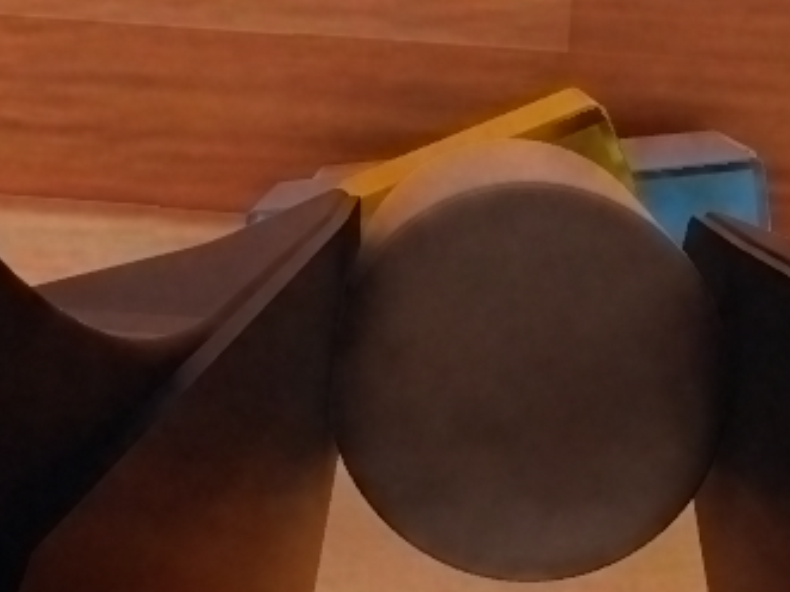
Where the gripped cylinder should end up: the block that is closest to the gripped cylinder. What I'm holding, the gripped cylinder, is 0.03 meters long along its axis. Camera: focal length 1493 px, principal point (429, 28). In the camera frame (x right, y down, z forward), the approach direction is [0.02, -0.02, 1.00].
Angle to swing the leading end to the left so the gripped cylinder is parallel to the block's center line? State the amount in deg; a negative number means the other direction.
-0.3
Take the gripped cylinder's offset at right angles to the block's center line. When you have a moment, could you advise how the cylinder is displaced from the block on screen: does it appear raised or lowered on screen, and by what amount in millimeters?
Raised, 2 mm
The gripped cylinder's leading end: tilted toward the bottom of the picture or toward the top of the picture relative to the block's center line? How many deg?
up, 0.2°
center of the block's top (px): (515, 304)
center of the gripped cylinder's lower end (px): (509, 296)
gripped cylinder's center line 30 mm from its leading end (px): (526, 383)
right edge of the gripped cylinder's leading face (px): (669, 297)
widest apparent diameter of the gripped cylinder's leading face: 319 px
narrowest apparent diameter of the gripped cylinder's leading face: 315 px
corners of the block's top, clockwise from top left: (310, 220), (603, 101), (720, 387), (427, 505)
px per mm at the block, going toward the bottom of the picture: 10.5
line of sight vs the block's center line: 11.9°
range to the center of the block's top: 14.4 cm
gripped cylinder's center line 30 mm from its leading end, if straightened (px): (524, 381)
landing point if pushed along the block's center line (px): (507, 286)
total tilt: 0.4°
